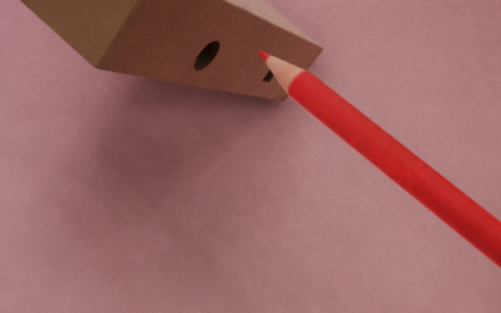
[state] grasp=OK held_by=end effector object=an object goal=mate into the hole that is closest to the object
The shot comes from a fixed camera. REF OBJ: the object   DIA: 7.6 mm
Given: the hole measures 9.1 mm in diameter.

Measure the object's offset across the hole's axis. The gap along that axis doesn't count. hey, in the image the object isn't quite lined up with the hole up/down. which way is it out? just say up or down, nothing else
up
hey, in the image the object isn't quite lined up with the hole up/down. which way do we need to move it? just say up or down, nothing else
down
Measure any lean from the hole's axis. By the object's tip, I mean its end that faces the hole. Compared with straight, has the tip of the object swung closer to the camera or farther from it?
farther
